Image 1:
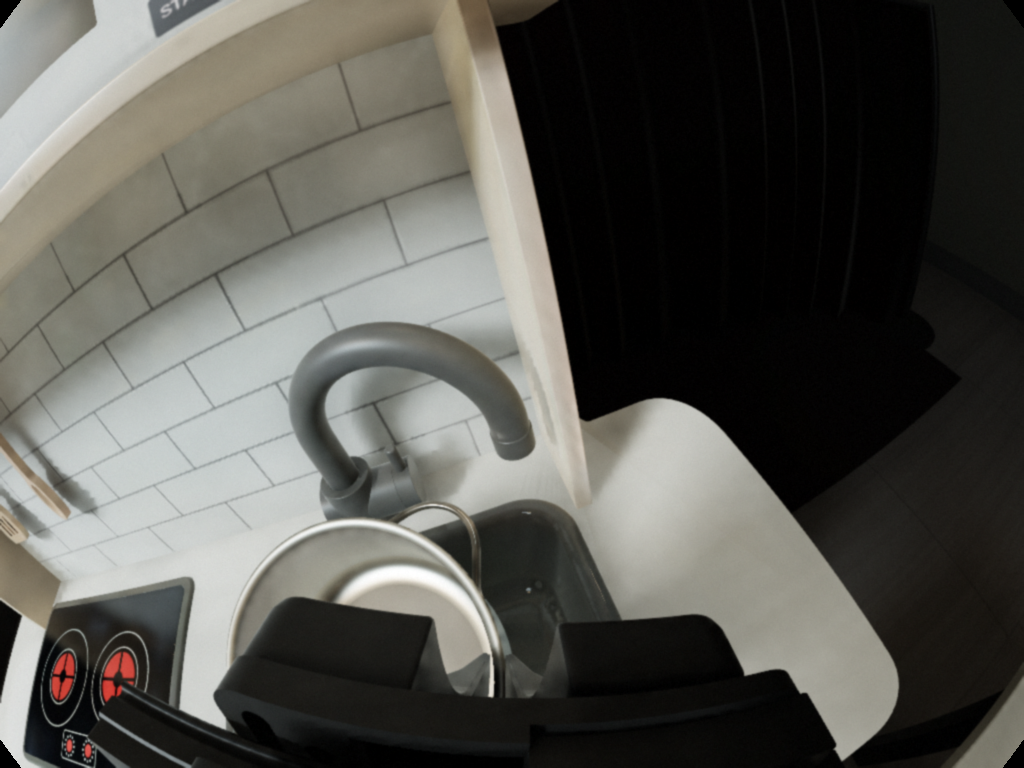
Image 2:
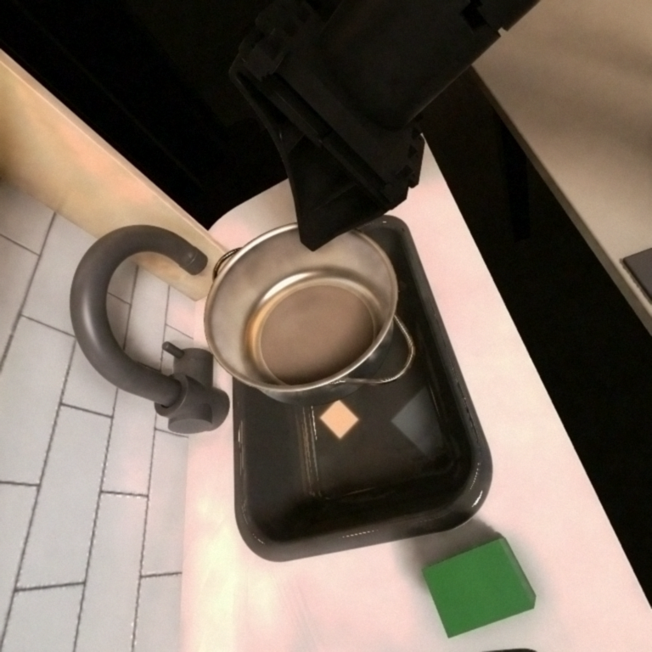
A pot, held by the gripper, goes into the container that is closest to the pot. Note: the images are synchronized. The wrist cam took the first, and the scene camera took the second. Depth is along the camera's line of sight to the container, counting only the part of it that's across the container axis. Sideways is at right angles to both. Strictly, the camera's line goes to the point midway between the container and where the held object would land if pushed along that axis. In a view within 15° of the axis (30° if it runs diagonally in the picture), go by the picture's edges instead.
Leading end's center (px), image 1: (398, 669)
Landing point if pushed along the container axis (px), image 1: (416, 678)
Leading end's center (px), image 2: (315, 333)
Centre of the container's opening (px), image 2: (328, 363)
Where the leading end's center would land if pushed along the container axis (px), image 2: (328, 344)
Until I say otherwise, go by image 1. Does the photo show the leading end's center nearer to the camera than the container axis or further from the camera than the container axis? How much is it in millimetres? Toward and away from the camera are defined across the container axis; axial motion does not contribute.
Nearer, 13.5 mm
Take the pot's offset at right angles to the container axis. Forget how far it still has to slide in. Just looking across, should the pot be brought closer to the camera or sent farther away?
farther away
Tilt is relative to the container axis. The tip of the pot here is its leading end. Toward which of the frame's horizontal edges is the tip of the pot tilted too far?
Toward the top edge
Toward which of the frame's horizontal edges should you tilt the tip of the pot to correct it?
Toward the bottom edge
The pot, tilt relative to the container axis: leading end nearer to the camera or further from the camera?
Further
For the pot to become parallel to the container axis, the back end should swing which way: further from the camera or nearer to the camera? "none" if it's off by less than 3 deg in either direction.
Further
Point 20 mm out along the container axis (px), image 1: (371, 669)
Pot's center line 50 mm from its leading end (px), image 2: (297, 297)
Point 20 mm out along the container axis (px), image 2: (315, 353)
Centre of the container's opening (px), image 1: (390, 678)
